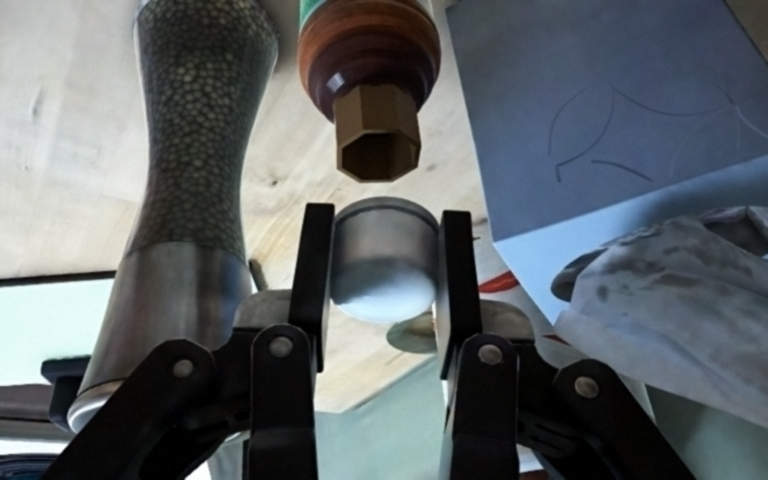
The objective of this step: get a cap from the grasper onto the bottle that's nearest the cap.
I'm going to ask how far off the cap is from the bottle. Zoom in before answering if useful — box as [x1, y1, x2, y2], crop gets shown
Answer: [240, 80, 530, 370]
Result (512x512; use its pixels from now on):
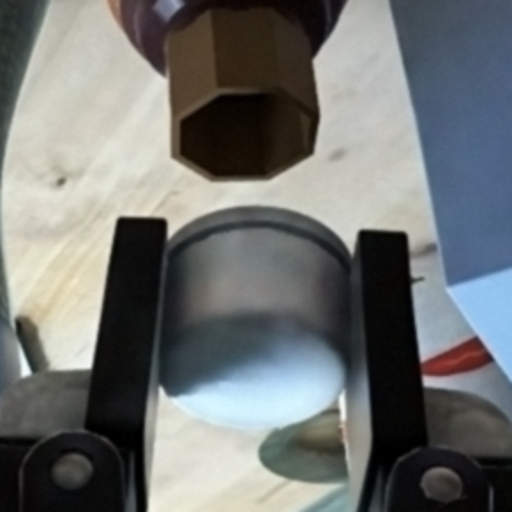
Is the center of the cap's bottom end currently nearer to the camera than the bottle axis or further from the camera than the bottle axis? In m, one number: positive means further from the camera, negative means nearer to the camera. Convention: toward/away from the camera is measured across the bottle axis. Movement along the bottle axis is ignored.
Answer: +0.0067
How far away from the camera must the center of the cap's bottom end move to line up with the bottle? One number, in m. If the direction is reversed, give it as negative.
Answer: -0.0067
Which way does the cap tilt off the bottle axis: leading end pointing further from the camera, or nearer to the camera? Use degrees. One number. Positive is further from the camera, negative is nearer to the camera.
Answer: +10
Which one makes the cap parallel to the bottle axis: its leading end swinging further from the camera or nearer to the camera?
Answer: nearer
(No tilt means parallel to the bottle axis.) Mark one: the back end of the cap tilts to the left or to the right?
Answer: left
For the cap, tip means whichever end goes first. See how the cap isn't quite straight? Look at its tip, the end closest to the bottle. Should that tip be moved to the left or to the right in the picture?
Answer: Left
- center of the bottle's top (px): x=244, y=136
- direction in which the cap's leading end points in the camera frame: [0.02, -0.75, 0.66]
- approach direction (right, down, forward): [-0.08, -0.85, 0.52]
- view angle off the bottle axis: 51°
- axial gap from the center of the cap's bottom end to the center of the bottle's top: 0.0213 m
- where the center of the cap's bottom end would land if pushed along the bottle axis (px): x=245, y=163
